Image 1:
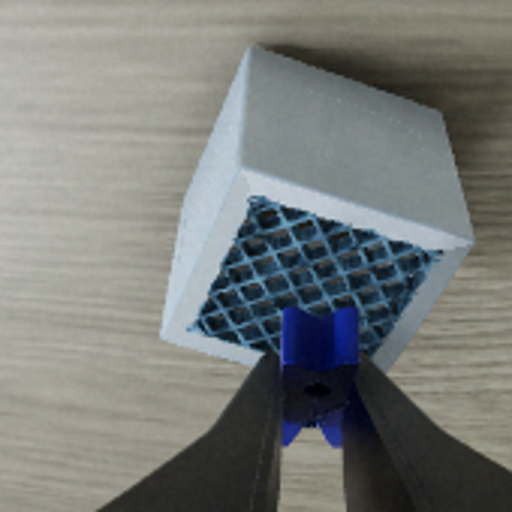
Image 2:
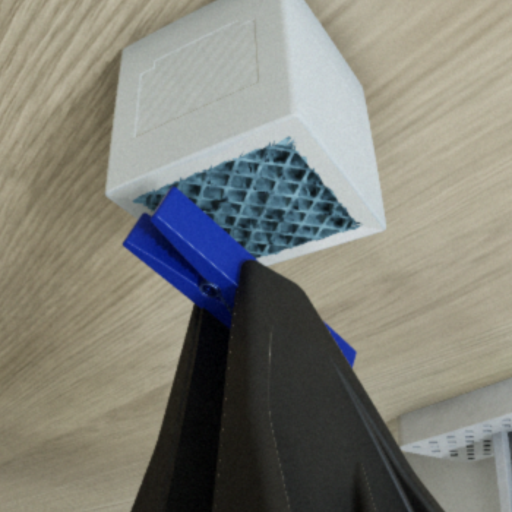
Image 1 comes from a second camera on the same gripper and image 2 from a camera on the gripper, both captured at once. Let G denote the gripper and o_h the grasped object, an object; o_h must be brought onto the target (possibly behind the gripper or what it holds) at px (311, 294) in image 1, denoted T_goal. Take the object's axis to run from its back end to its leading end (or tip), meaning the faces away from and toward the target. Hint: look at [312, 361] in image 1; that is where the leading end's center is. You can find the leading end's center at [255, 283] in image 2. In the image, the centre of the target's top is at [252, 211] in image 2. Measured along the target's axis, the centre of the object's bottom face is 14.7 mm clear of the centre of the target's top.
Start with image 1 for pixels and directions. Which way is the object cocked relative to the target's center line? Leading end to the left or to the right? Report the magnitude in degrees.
1.1° right

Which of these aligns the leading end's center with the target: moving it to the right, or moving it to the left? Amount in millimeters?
0.0 mm

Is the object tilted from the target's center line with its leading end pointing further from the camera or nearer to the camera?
nearer

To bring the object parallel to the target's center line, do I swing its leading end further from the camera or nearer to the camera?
further
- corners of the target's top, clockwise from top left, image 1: [236, 161], [480, 238], [371, 398], [156, 340]
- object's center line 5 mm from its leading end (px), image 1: [312, 393]
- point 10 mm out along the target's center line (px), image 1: [312, 339]
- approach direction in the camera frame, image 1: [0.02, -0.44, 0.90]
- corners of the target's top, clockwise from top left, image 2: [99, 194], [298, 111], [390, 230], [219, 282]
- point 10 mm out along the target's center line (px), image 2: [253, 258]
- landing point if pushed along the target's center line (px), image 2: [253, 212]
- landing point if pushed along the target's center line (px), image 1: [311, 293]

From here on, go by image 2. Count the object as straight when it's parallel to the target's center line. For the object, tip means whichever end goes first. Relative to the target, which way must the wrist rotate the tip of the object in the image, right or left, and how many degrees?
Left, 18.4 degrees
